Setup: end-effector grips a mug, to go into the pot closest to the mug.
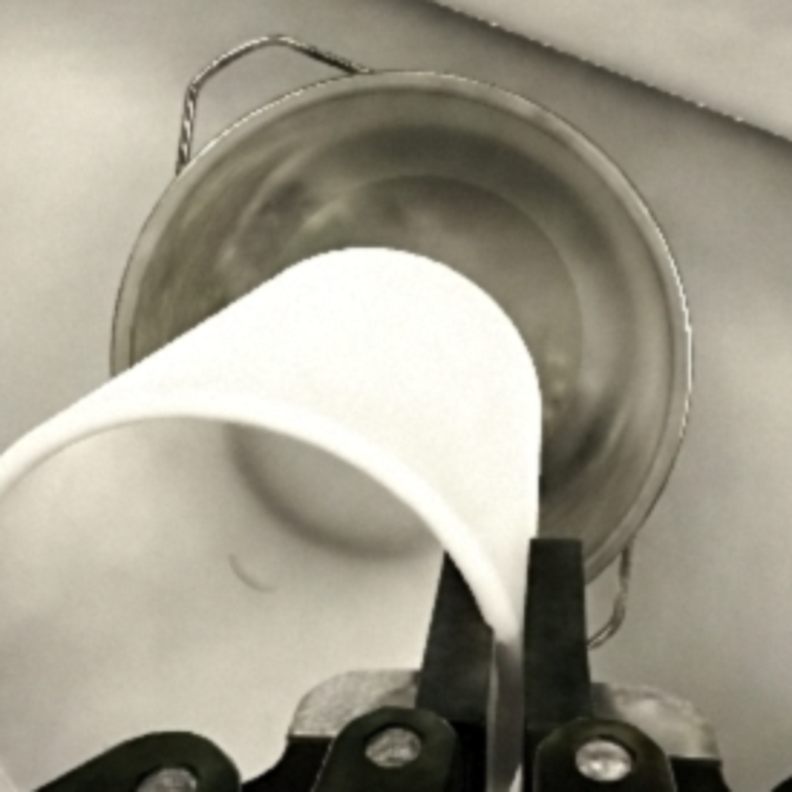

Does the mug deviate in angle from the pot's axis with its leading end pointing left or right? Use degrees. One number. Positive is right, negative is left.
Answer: 6

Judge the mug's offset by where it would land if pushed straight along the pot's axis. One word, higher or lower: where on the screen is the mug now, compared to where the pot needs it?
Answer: lower

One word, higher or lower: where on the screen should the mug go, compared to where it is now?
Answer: higher

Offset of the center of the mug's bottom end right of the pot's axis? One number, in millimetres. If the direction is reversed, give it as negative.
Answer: -3.9

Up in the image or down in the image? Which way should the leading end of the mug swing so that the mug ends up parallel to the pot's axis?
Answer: Down

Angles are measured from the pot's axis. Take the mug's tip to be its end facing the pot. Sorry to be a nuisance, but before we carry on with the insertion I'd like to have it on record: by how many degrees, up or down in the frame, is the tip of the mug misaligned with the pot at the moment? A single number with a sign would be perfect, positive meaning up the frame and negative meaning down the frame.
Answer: +13°
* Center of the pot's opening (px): [401, 362]
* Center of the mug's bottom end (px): [377, 406]
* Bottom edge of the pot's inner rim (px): [402, 635]
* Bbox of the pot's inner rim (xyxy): [129, 91, 673, 633]
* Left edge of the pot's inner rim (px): [127, 362]

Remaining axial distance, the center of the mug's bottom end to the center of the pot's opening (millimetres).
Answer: Hard to tell from nearly end-on: roughly 0 to 21 mm. A side view would help.
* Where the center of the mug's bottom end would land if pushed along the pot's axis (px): [382, 399]
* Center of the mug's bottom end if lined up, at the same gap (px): [397, 367]
